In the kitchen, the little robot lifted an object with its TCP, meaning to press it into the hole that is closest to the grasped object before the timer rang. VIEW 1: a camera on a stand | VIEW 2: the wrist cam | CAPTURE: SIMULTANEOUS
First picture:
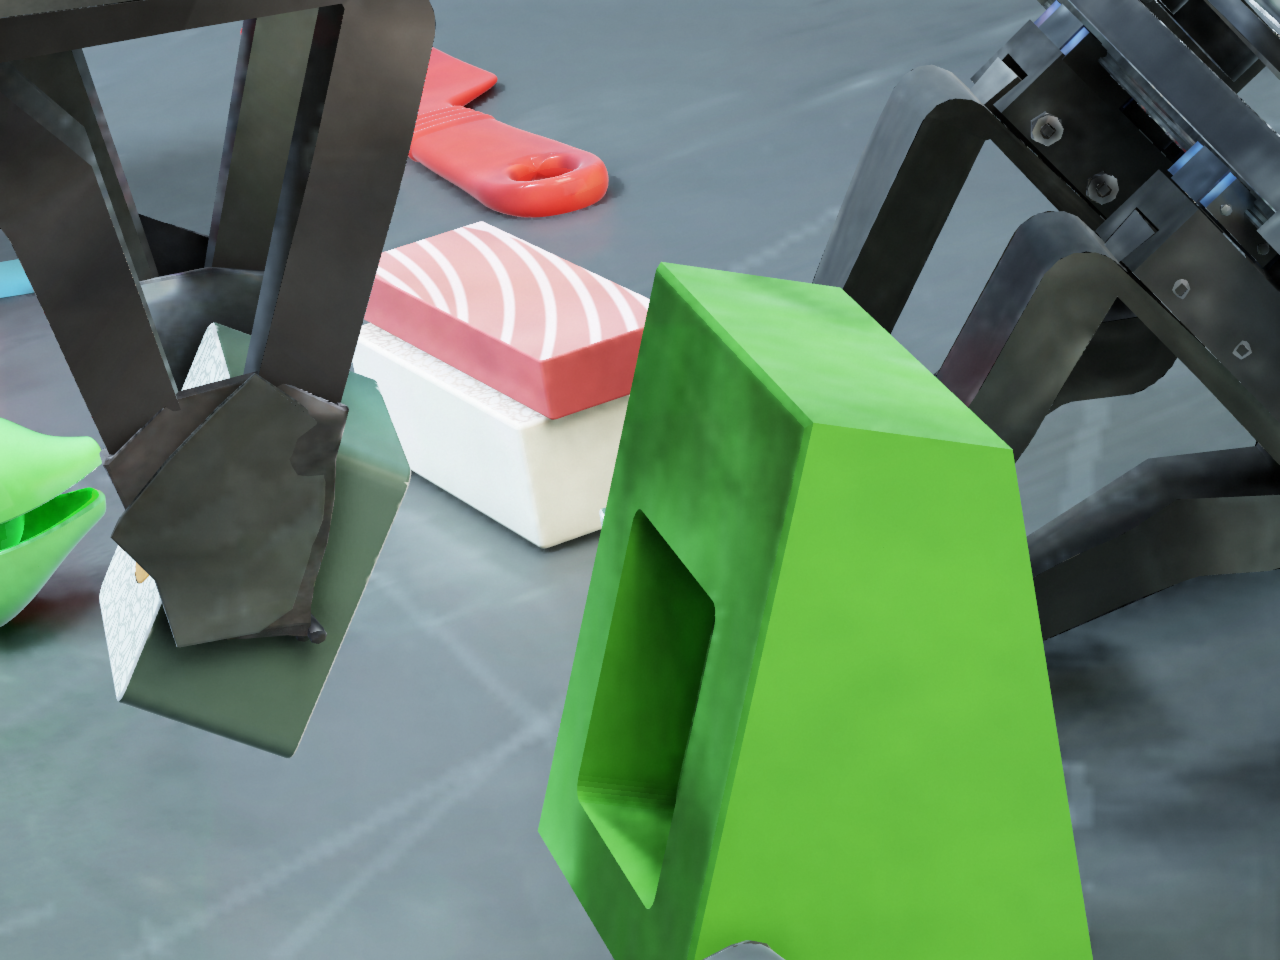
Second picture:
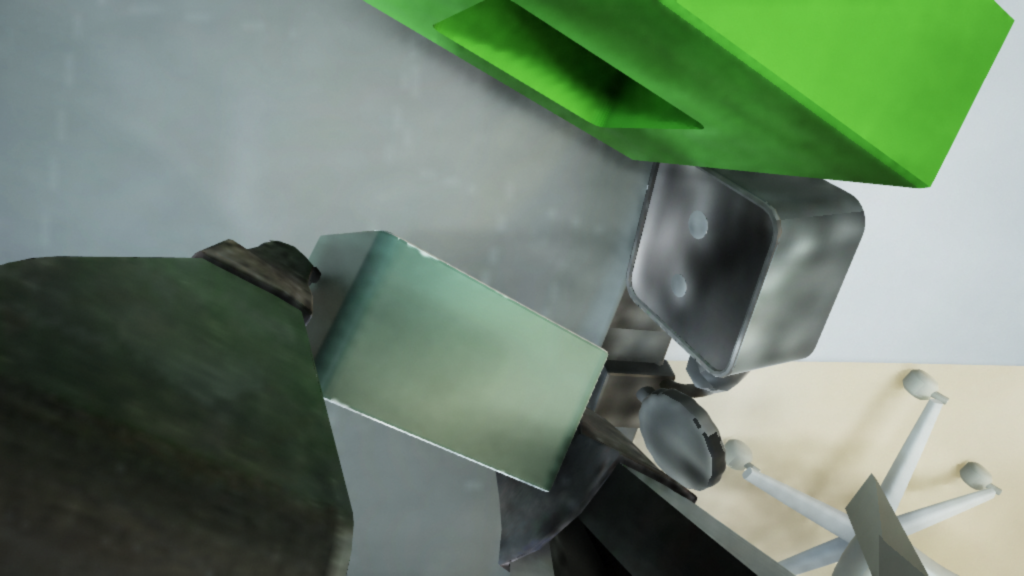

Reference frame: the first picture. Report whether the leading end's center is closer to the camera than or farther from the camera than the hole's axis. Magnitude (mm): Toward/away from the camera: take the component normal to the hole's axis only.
Farther, 0.5 mm
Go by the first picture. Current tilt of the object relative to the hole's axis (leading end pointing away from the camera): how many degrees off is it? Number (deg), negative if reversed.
-0.3
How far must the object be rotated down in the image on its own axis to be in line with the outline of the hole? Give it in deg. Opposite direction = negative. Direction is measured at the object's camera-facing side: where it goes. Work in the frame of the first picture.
-1.6
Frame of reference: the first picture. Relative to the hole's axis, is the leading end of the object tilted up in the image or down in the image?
Down
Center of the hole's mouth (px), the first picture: [643, 704]
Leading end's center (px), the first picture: [336, 566]
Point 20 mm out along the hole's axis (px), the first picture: [480, 686]
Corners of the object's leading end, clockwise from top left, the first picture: [377, 376], [416, 474], [292, 766], [262, 651]
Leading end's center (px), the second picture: [456, 289]
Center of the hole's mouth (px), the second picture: [558, 74]
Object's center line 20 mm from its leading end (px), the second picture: [398, 411]
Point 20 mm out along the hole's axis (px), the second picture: [506, 183]
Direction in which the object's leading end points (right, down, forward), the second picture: [0.41, -0.90, 0.16]
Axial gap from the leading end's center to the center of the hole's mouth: 38.6 mm
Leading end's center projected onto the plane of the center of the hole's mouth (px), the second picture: [567, 56]
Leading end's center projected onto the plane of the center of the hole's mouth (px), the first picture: [654, 605]
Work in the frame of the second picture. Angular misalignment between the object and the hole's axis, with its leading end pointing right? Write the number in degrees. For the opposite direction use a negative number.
-0.2
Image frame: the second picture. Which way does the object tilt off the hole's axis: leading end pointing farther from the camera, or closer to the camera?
Farther
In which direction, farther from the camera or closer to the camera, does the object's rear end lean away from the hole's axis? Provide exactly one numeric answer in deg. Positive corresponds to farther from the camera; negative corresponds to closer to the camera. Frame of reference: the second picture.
-12.0
